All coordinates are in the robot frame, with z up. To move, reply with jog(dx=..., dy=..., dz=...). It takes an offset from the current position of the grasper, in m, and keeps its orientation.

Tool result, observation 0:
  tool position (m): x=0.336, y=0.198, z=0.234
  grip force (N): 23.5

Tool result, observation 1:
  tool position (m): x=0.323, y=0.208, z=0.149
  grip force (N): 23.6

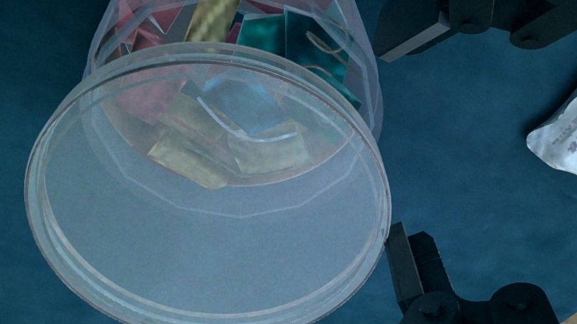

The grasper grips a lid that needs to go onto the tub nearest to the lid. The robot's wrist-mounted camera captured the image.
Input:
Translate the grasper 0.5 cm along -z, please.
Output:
jog(dx=0.000, dy=0.000, dz=-0.005)
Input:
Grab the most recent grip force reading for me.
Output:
23.6 N
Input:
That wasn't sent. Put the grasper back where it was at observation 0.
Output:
jog(dx=0.013, dy=-0.010, dz=0.085)
